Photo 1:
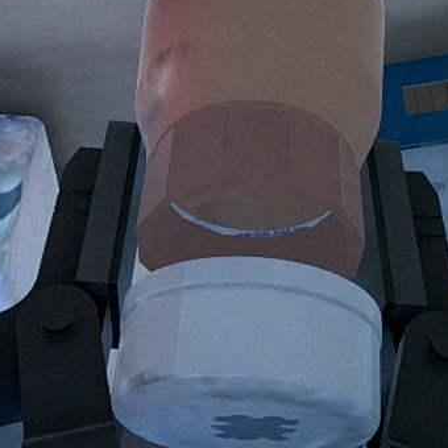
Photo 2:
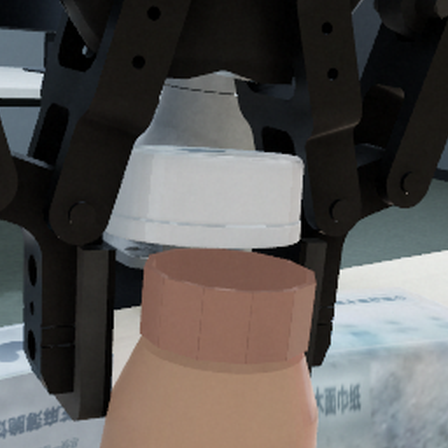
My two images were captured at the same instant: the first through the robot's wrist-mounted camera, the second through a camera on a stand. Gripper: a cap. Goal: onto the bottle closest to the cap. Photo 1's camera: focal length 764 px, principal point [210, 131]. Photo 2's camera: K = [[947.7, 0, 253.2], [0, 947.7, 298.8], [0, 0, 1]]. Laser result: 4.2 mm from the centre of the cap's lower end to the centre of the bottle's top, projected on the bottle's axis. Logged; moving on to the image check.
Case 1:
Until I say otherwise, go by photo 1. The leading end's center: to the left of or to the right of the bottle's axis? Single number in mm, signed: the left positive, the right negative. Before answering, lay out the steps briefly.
Leading end at [250, 316], bottle at [248, 253]
Gap along the axis ≈ 4.2 mm
Pushed straight on, it lands at [251, 293]
Its miss has a component of 4.0 px to the right
Scale that way ≈ 6.34 px/mm
Offset = 4.0 / 6.34 = 0.6 mm
=> -0.6

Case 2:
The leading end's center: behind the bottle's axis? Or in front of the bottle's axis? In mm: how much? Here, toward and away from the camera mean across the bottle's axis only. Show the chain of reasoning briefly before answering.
Photo 1: leading end at [250, 316], bottle at [248, 253]
Photo 2: leading end at [202, 234], bottle at [231, 267]
Let g be the gap along the axis, d the offset away from photo 1's camera, and s the offset to the right in photo 1
s ≈ 0.6 mm
In photo 1 it looks 9.9 mm out along the axis: 0.83 g + 0.55 d = 9.9
In photo 2 it looks -6.6 mm across the axis (right is positive): -0.53 d - 0.85 s = -6.6
Solving: g = 4.3 mm, d = 11.5 mm
=> 11.5 mm behind

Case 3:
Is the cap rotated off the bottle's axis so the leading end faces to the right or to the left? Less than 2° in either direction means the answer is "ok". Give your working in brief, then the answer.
Leading end at [250, 316]
10 mm back along its center line: [247, 378]
If it were straight, that would be at [249, 375]
The difference has a component of 1.3 px to the left
At about 6.62 px/mm, that's 1.3 / 6.62 = 0.2 mm
Its rear end leans asin(0.2 / 10) = 1° that way, so its leading end points to the right
=> ok

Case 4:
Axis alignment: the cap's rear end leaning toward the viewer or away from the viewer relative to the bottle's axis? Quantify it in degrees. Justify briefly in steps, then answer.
If it were straight, the cap would be seen about 61° from end-on
It's seen about 66° from end-on
Its rear end leans 66 - 61 = 5° away from the viewer, so its leading end points toward the viewer
=> 5° away
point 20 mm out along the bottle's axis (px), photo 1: [244, 378]
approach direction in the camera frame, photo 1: [0.06, -0.73, 0.68]
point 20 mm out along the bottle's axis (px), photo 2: [239, 169]
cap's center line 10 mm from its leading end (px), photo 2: [205, 186]
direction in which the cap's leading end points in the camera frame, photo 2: [-0.06, 0.98, 0.19]
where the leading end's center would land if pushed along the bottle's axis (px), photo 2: [201, 254]
